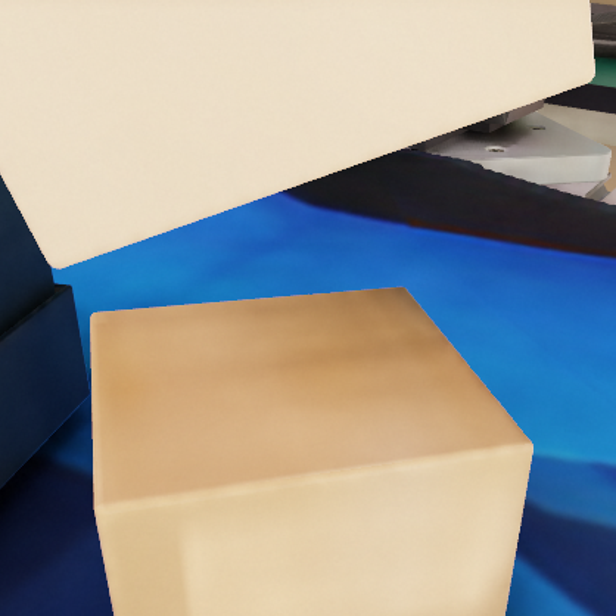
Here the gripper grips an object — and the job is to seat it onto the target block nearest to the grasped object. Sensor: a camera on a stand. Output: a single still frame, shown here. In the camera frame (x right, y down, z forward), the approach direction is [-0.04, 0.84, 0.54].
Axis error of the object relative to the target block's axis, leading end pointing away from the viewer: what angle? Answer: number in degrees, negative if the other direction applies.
+3
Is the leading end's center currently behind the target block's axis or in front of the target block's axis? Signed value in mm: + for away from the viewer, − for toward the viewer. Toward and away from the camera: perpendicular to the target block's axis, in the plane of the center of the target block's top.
-3.6
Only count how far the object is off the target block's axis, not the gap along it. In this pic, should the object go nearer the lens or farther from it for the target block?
Farther
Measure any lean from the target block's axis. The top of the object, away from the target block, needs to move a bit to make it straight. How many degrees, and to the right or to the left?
16° to the right
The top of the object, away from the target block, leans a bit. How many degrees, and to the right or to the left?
16° to the left
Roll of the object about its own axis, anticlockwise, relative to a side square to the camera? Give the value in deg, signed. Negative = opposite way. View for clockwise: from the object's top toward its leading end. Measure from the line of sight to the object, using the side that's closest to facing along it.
+7
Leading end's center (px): [279, 111]
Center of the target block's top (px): [286, 369]
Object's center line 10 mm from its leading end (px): [254, 30]
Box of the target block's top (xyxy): [87, 283, 539, 509]
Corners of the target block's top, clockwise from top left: [87, 310], [406, 283], [539, 444], [91, 509]
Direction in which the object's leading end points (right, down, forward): [0.24, 0.77, 0.59]
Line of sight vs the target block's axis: 61°
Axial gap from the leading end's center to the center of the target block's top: 40.2 mm
